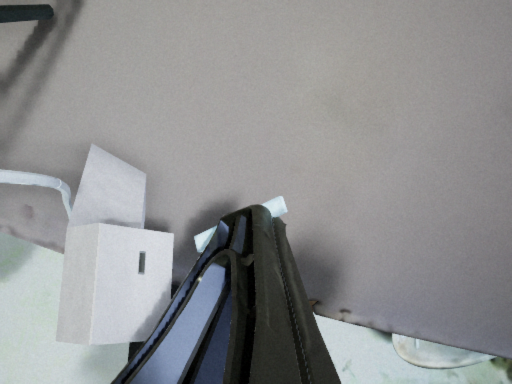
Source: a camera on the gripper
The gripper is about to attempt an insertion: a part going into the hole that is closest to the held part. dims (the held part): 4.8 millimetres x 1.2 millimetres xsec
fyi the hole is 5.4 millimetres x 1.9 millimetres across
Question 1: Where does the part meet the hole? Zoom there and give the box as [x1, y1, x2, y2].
[110, 180, 220, 290]
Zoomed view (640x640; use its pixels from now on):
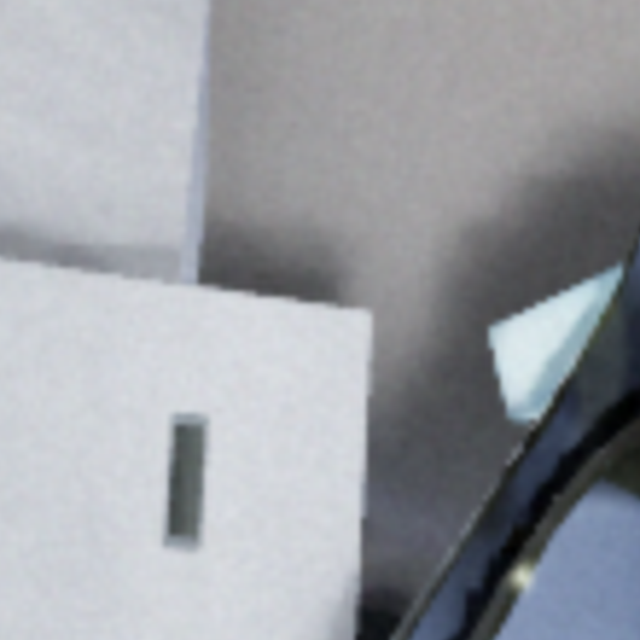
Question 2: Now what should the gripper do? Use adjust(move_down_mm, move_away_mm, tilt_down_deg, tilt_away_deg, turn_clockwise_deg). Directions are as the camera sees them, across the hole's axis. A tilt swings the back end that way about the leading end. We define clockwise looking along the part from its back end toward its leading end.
adjust(3.8, -8.3, 15, -1, 4)
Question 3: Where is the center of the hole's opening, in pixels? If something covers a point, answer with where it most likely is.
[186, 481]
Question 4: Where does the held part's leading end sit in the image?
[506, 375]
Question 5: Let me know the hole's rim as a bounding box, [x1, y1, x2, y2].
[167, 424, 205, 538]
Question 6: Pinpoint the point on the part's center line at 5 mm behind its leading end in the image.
[576, 342]
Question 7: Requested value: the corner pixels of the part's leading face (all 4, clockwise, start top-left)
[487, 328], [505, 329], [524, 423], [506, 423]
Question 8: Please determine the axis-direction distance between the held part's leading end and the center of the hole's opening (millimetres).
14.0 mm
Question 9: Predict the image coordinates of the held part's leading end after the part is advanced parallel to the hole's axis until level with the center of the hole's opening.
[315, 393]
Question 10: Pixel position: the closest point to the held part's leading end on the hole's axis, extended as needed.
[378, 468]
